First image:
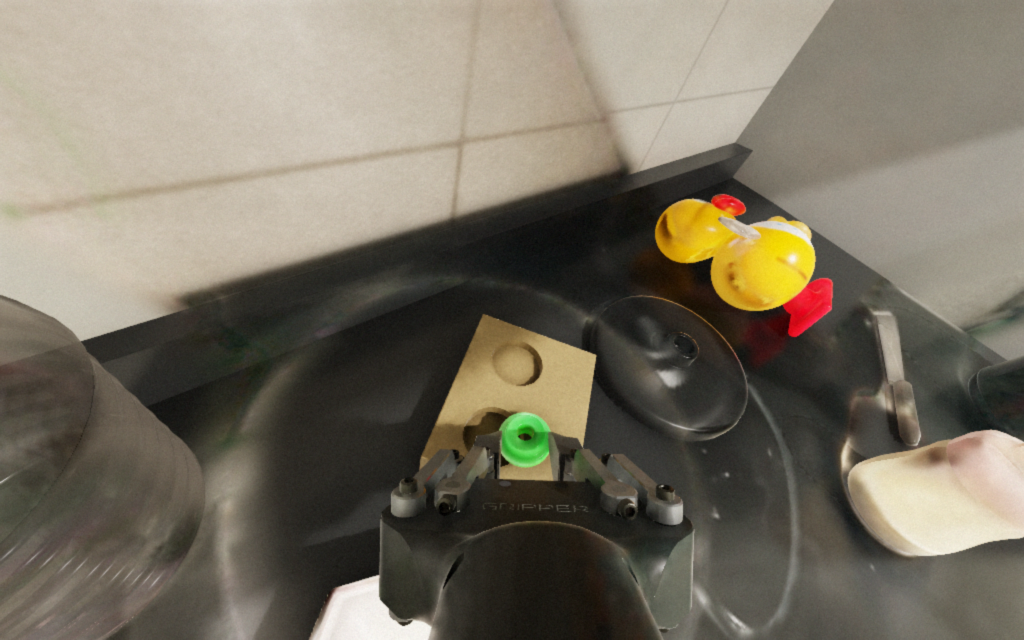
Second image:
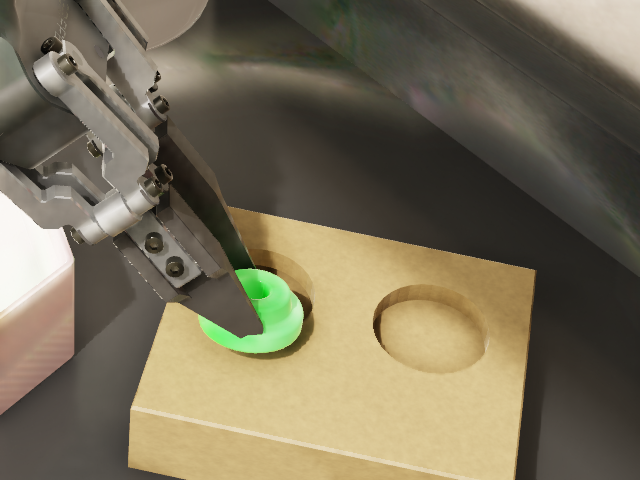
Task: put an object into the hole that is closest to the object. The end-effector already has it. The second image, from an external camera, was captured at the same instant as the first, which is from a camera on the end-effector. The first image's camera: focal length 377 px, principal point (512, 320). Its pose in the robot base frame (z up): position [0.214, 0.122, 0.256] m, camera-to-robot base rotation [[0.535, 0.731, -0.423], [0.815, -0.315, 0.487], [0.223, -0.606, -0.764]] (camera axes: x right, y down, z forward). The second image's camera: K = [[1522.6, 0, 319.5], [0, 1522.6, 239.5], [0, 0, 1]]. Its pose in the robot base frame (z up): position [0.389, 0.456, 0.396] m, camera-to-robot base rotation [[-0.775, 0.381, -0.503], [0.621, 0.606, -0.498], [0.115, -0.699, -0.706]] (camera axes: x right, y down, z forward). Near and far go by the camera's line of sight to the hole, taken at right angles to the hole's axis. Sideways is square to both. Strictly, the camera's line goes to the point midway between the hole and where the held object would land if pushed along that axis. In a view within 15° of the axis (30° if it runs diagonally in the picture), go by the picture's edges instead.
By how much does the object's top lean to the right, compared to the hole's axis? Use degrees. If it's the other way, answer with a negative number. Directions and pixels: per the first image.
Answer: -12
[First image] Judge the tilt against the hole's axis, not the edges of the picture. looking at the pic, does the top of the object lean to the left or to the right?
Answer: left
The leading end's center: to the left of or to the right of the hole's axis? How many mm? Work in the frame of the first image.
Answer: Right, 18 mm
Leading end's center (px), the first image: (524, 441)
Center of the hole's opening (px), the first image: (493, 435)
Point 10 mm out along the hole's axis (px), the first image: (497, 429)
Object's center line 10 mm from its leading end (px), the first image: (525, 434)
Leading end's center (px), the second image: (249, 322)
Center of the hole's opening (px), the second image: (256, 291)
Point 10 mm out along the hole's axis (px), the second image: (259, 270)
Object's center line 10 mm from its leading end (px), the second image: (253, 296)
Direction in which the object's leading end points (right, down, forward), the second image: [-0.14, 0.83, 0.54]
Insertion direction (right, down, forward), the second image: [-0.11, 0.70, 0.71]
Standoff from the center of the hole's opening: 5 mm
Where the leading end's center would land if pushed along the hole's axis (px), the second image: (248, 333)
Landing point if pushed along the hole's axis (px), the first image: (522, 444)
